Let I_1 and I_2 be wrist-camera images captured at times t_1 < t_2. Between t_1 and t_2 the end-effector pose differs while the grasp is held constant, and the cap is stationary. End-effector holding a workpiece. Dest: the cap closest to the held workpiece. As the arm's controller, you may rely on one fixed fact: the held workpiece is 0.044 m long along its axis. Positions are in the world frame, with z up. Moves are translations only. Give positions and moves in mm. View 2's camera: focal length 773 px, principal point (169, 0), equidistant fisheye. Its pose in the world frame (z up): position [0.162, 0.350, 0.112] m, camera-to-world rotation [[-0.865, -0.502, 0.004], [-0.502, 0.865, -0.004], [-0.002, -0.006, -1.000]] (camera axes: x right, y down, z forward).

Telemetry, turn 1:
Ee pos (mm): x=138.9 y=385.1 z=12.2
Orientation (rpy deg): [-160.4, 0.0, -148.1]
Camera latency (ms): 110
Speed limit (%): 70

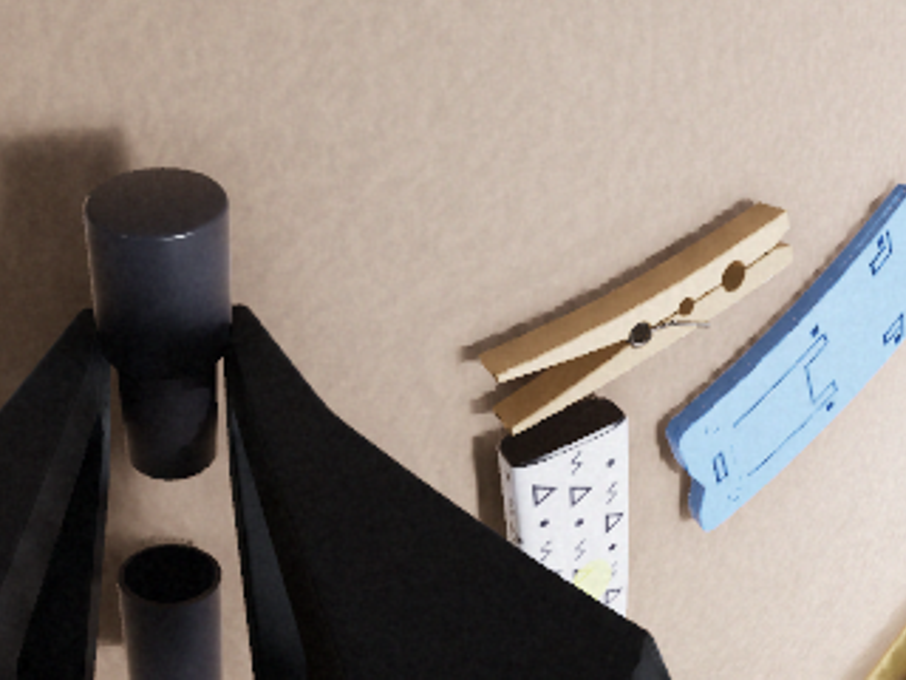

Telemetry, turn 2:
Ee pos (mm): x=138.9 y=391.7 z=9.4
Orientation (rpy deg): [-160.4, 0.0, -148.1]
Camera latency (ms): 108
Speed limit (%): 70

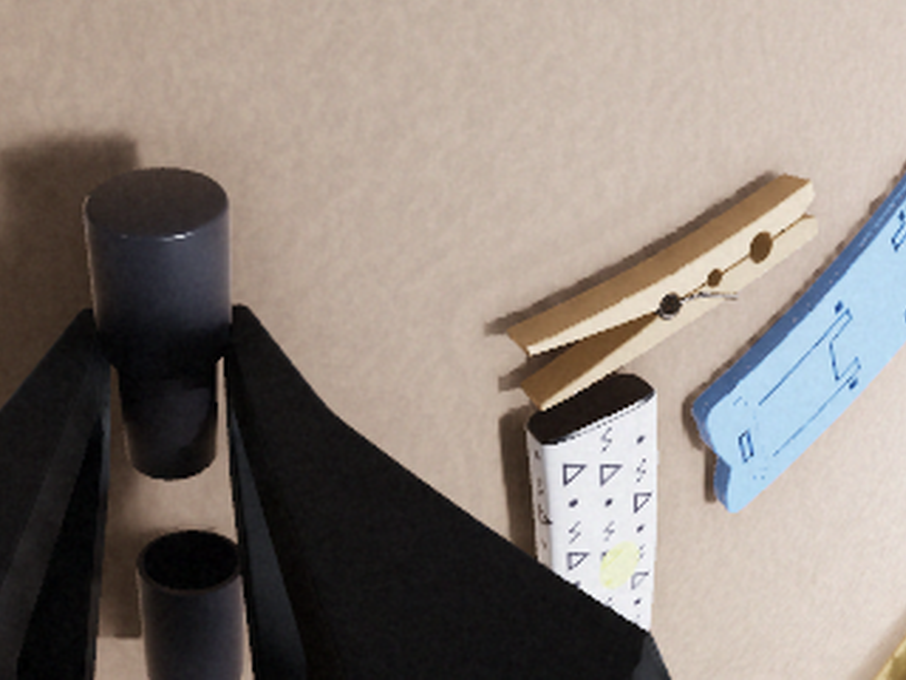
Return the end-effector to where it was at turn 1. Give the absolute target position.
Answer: x=138.9 y=385.1 z=12.2
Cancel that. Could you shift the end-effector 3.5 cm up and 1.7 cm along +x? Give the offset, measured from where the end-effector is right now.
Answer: x=17.0 y=0.0 z=35.0
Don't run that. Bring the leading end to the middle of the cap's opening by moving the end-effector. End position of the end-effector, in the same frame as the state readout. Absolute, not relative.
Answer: x=123.8 y=411.6 z=7.7
